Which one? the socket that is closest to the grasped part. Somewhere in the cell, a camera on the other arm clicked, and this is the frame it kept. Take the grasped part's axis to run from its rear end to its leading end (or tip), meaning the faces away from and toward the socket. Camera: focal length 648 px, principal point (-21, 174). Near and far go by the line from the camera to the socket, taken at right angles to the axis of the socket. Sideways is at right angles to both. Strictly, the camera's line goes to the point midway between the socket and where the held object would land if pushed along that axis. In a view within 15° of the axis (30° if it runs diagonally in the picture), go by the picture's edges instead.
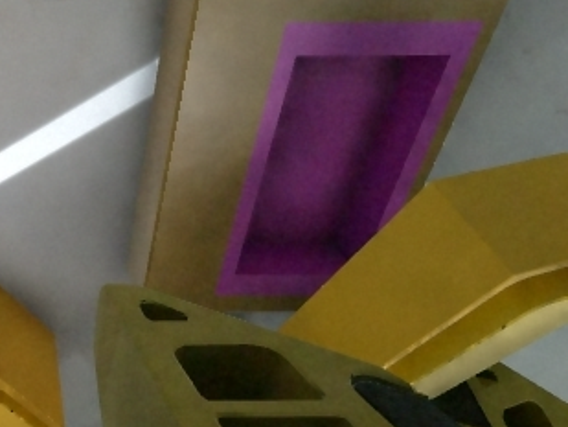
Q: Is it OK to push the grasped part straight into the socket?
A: Not yet. Swing the grasped part's rear end 25.2° closer to the camera, pivoting on its leading end. Roll it 3.7° counterclockwise, as seen from its rear end. Then slide it straight in.
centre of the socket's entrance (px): (330, 177)
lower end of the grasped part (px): (394, 259)
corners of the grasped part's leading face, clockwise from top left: (266, 339), (430, 179), (566, 151), (370, 311)
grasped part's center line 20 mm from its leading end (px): (460, 344)
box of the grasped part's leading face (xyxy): [266, 151, 566, 339]
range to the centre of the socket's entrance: 18.7 cm
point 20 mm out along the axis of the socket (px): (368, 226)
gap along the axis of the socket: 0.031 m
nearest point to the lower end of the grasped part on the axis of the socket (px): (393, 258)
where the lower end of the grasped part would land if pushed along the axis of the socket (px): (331, 178)
